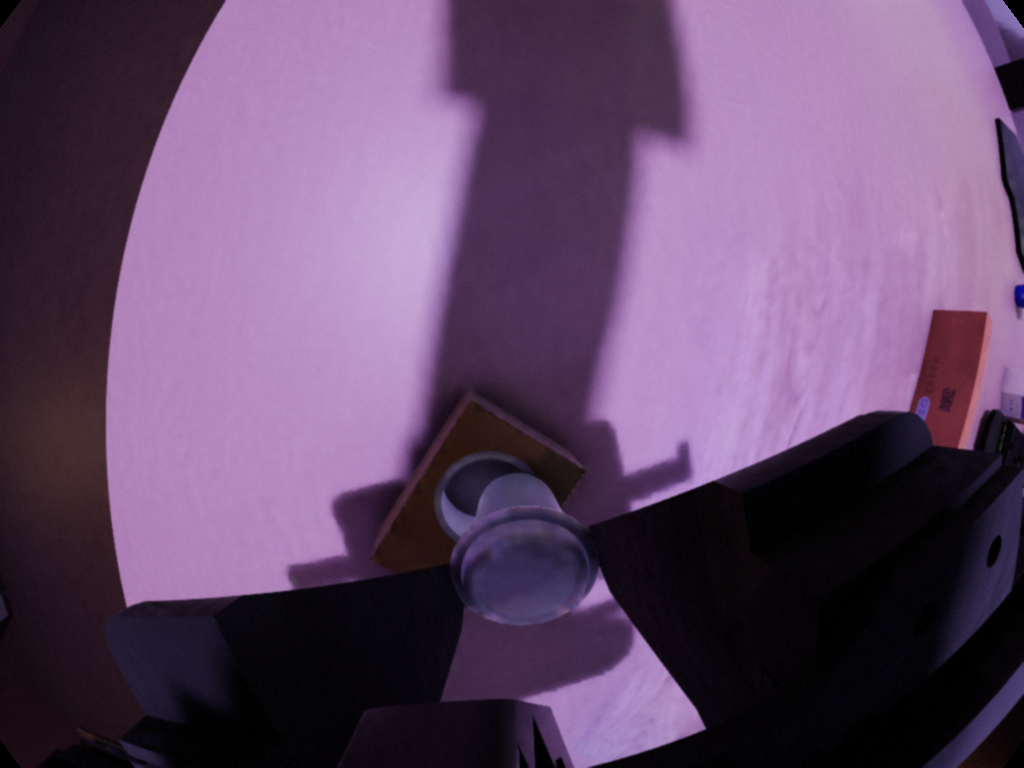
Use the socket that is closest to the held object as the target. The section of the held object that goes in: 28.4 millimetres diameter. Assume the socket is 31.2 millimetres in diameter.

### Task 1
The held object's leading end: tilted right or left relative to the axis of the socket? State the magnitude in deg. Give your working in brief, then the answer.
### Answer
Leading end at [516, 505]
30 mm back along its center line: [523, 557]
If it were straight, that would be at [533, 549]
The difference has a component of 11.6 px left
At about 3.76 px/mm, that's 11.6 / 3.76 = 3.1 mm
Its rear end leans asin(3.1 / 30) = 6° that way, so its leading end points right
=> 6° right

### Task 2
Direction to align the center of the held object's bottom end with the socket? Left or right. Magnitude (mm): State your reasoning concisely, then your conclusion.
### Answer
Leading end at [516, 505], socket at [488, 503]
Gap along the axis ≈ 1.5 mm
Pushed straight in, it lands at [516, 503]
Its miss has a component of 26.2 px right
Scale that way ≈ 3.02 px/mm
Offset = 26.2 / 3.02 = 8.7 mm
=> 8.7 mm left

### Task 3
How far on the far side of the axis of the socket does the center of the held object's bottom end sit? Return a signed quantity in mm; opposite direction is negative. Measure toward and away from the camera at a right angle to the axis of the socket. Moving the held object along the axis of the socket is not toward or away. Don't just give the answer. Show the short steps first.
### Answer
Leading end at [516, 505], socket at [488, 503]
Gap along the axis ≈ 1.5 mm
Pushed straight in, it lands at [516, 503]
Its miss has a component of 7.6 px to the far side
Scale that way ≈ 2.73 px/mm
Offset = 7.6 / 2.73 = 2.8 mm
=> +2.8

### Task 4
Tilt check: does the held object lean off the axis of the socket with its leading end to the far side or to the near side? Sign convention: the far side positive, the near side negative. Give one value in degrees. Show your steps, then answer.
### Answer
Leading end at [516, 505]
30 mm back along its center line: [523, 557]
If it were straight, that would be at [533, 549]
The difference has a component of 5.6 px to the far side
At about 3.12 px/mm, that's 5.6 / 3.12 = 1.8 mm
Its rear end leans asin(1.8 / 30) = 3° that way, so its leading end points to the near side
=> -3

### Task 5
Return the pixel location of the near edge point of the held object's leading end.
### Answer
[507, 472]

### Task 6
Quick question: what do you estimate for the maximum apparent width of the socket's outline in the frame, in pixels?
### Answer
94

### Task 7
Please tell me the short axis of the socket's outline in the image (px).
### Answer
85

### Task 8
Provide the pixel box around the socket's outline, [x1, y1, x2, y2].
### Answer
[441, 458, 535, 544]

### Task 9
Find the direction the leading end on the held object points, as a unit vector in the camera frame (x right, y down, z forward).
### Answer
[-0.05, -0.22, 0.98]
